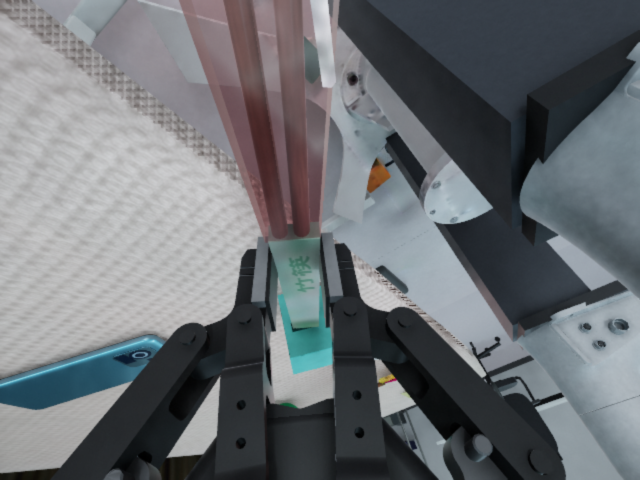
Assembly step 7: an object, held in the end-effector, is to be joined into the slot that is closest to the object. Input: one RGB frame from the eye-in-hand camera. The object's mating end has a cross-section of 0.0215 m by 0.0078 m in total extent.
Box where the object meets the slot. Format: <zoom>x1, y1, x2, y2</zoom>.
<zoom>260, 250, 360, 350</zoom>
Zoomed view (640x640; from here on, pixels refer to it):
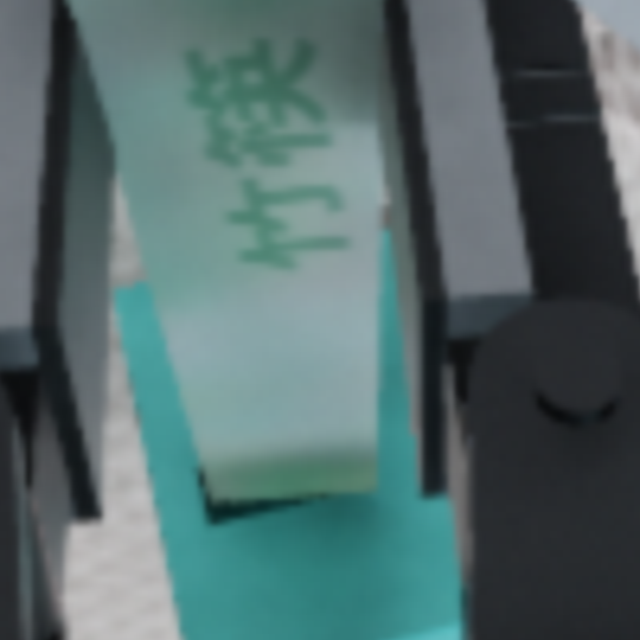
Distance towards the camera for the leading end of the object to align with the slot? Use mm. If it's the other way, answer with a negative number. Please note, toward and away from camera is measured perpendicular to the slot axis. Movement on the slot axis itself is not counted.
-0.3
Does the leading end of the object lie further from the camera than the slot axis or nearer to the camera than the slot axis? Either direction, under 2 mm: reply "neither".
neither
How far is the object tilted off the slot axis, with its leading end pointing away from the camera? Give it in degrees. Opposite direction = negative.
+12
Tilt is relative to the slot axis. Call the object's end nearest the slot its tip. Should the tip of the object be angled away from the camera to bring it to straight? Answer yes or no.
no
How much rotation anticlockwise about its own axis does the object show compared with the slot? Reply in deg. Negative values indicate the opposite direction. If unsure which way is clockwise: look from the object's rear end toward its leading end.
-10
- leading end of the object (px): x=292, y=467
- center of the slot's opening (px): x=284, y=476
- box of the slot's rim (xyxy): [195, 427, 374, 526]
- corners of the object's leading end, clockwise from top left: x=209, y=444, x=371, y=431, x=376, y=490, x=211, y=504
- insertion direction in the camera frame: [0.00, 0.63, 0.78]
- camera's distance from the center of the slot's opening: 27.8 cm
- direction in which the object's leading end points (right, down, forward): [-0.01, 0.46, 0.89]
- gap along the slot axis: 3.0 mm
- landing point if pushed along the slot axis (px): x=293, y=477
